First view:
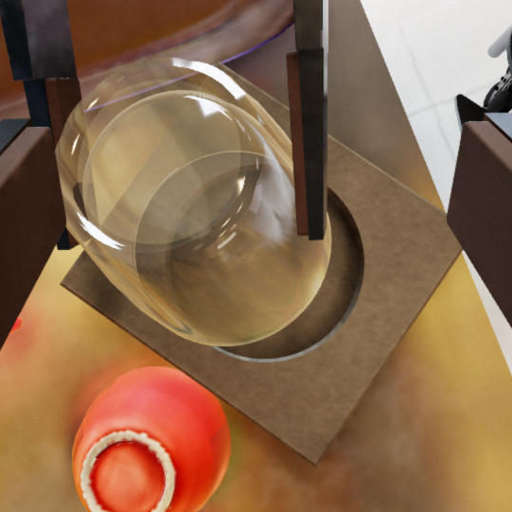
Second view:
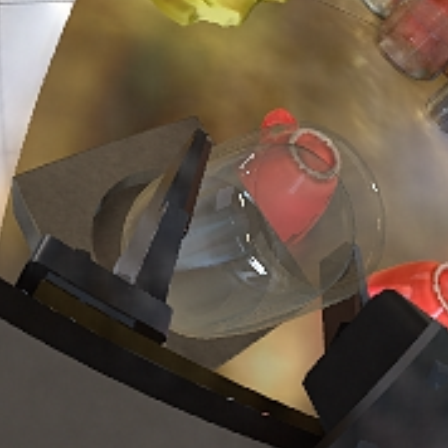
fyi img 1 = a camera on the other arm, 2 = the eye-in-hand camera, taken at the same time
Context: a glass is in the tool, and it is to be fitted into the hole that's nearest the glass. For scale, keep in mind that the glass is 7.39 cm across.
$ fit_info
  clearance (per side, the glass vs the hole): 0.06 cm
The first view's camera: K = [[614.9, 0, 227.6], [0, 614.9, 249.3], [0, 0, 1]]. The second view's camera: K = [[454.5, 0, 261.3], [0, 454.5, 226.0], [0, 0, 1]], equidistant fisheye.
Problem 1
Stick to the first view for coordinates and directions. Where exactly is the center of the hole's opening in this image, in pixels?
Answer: [264, 261]
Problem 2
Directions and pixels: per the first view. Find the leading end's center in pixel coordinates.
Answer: [227, 243]
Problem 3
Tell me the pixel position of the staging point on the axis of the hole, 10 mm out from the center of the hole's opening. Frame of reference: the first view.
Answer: [265, 260]
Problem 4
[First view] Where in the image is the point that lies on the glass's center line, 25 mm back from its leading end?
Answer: [210, 223]
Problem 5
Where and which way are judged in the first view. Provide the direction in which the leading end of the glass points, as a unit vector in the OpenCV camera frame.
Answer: [0.22, 0.25, 0.94]
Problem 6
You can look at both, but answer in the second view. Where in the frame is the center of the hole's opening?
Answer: [173, 238]
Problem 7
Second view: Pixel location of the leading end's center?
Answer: [204, 251]
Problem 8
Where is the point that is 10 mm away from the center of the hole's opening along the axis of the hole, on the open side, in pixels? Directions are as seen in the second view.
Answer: [179, 229]
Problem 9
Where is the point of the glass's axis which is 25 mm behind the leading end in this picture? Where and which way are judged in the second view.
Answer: [232, 241]
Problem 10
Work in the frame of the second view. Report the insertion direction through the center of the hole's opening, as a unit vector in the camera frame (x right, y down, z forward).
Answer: [-0.43, 0.44, 0.79]
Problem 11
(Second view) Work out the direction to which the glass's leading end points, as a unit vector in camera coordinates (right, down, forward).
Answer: [-0.54, 0.21, 0.82]
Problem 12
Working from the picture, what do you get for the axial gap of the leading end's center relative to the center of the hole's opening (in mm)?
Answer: 12.6
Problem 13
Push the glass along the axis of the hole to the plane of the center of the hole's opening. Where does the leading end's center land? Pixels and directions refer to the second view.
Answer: [195, 262]
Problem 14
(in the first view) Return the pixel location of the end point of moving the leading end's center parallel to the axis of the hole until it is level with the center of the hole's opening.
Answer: [228, 246]
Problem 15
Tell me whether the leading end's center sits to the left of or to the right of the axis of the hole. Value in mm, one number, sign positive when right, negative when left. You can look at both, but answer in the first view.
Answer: -13.4
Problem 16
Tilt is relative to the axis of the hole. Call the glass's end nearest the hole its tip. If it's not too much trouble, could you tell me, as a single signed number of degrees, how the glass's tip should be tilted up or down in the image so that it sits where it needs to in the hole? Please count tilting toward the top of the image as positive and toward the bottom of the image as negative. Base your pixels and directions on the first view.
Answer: +9.9°
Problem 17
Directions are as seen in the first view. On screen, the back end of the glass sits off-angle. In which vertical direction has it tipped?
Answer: Up
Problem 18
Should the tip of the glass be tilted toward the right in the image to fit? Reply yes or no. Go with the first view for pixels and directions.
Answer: no
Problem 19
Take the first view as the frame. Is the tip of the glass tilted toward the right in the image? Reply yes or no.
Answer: yes
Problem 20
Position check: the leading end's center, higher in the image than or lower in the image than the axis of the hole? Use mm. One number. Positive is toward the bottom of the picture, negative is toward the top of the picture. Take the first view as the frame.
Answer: -6.0
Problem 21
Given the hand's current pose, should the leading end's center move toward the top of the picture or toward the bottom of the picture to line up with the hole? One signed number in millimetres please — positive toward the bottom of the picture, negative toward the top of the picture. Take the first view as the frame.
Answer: 6.0
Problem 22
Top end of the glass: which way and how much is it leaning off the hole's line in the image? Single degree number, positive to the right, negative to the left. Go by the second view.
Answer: 7.4°
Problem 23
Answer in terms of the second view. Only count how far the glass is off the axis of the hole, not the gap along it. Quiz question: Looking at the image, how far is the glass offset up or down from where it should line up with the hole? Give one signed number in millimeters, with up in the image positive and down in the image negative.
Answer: -9.7 mm
